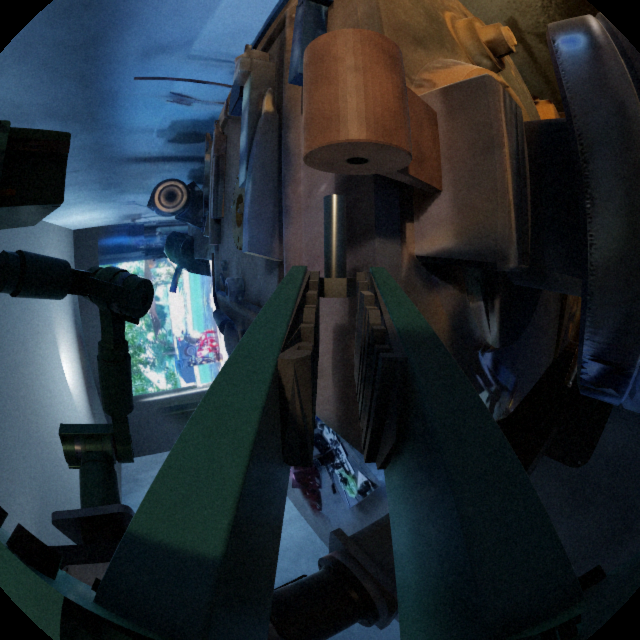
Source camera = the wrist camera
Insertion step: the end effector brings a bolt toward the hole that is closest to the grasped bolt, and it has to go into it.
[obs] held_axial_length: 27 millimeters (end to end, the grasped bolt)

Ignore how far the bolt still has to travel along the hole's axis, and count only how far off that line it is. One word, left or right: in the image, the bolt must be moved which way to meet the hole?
right
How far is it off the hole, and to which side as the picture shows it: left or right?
7 mm to the left
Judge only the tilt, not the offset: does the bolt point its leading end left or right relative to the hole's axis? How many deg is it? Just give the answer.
left, 1 degree
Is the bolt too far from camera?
No
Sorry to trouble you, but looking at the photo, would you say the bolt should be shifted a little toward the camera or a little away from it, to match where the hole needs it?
away
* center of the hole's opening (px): (357, 160)
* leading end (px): (334, 197)
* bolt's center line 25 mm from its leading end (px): (335, 288)
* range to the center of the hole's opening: 8.8 cm
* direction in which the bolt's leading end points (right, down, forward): [-0.01, -0.98, -0.19]
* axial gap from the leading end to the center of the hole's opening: 12 mm
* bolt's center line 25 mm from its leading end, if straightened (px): (334, 288)
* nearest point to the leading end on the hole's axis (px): (358, 200)
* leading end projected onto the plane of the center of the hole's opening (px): (334, 155)
